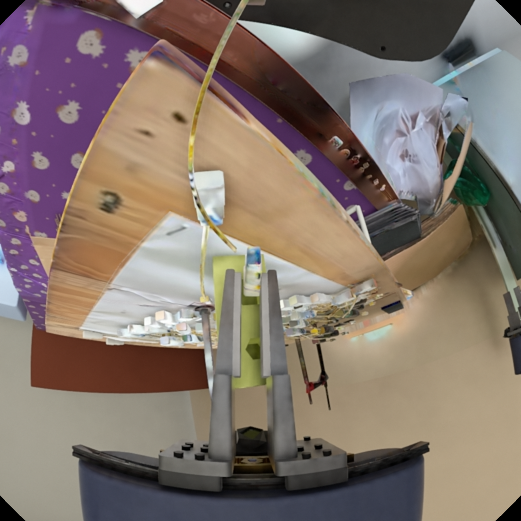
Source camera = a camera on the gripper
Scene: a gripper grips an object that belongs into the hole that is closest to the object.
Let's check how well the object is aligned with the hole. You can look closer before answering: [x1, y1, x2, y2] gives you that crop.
[200, 220, 300, 320]
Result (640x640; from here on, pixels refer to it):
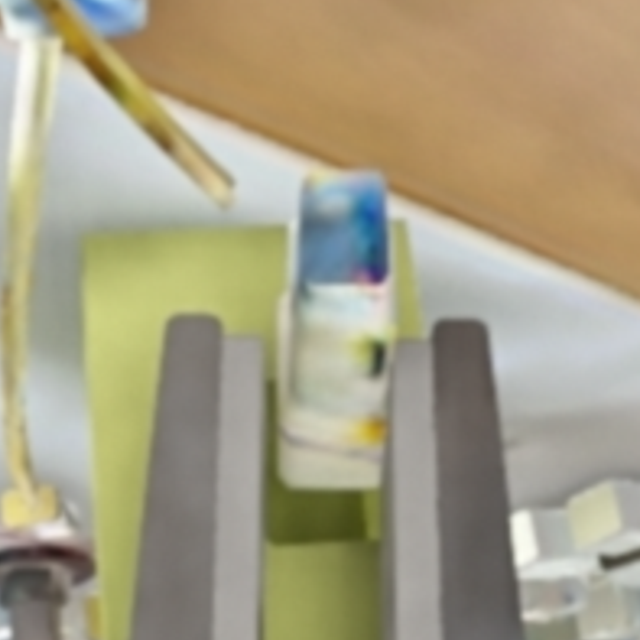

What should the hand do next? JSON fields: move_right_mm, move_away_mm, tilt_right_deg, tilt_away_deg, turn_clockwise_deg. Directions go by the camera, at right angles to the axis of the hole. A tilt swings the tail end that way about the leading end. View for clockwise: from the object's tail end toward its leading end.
{"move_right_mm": 0.1, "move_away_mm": 0.0, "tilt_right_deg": 5, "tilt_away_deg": -4, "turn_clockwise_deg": -6}

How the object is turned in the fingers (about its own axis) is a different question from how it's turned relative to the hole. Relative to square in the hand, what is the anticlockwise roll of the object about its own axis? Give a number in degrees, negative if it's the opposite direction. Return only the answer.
1

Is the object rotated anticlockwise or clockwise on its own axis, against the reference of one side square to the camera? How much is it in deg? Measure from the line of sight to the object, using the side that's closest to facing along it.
5° anticlockwise

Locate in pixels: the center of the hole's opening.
x=324, y=458

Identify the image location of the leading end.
x=330, y=430

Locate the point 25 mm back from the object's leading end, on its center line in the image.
x=342, y=270

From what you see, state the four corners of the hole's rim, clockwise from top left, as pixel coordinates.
x=241, y=381, x=387, y=372, x=409, y=536, x=258, y=548

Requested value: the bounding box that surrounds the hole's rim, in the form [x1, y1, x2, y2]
[241, 372, 409, 548]

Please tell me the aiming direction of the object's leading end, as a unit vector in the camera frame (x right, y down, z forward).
[-0.06, 0.55, 0.83]

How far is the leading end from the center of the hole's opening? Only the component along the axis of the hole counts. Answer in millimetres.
6.8 mm

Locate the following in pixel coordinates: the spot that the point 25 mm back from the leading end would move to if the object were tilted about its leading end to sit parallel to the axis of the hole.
x=366, y=299

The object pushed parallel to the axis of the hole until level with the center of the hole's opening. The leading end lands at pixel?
x=323, y=458
